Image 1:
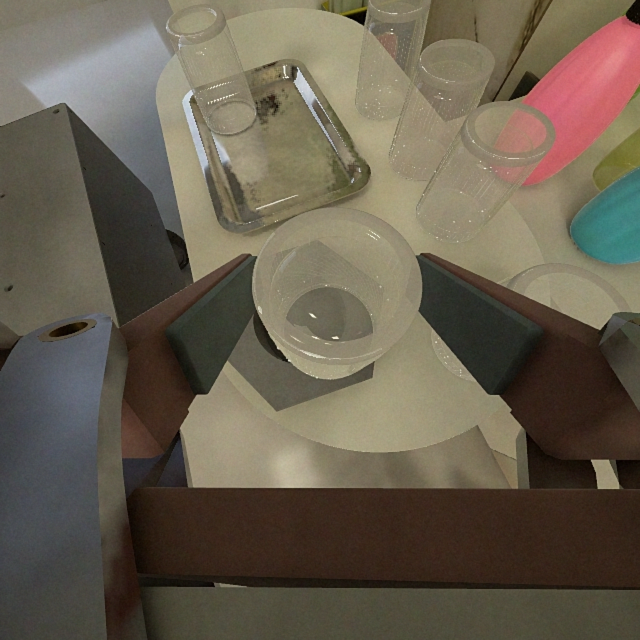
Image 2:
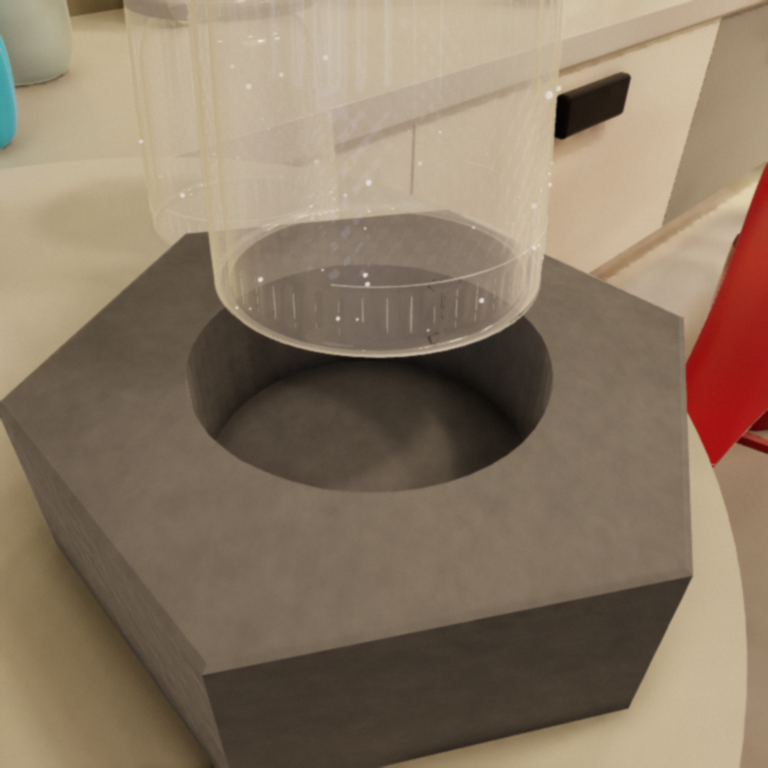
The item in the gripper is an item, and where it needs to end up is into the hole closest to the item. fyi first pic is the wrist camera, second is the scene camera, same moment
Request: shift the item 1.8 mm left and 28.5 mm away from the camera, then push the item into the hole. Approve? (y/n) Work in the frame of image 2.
No. That move goes the wrong way. Swing the item's top 3° towards the camera, pivoting on its bottom. Move the item 1.8 mm left and 28.5 mm towards the camera. Then slide it straight in.
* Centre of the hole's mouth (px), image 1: [299, 315]
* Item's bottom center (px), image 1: [328, 328]
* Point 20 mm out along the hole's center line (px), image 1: [295, 308]
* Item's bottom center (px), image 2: [378, 270]
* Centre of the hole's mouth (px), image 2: [370, 355]
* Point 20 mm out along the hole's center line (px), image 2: [370, 279]
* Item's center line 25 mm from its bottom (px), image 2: [378, 173]
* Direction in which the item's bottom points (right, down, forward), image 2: [0.00, 0.81, 0.59]
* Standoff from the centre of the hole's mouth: 5.5 mm
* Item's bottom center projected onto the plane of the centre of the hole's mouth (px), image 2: [378, 288]
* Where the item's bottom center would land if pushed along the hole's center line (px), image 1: [328, 330]

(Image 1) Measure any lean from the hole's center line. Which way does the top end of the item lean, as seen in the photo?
Right

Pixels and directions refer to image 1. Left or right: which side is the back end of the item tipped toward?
Right

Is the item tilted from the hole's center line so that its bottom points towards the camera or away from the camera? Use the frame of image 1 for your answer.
Away

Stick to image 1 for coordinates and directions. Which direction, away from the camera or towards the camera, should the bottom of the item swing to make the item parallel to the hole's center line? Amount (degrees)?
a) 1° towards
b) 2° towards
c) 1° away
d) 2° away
b

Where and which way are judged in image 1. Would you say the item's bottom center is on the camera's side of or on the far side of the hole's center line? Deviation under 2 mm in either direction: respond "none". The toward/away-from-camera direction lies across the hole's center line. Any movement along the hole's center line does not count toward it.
Camera's side
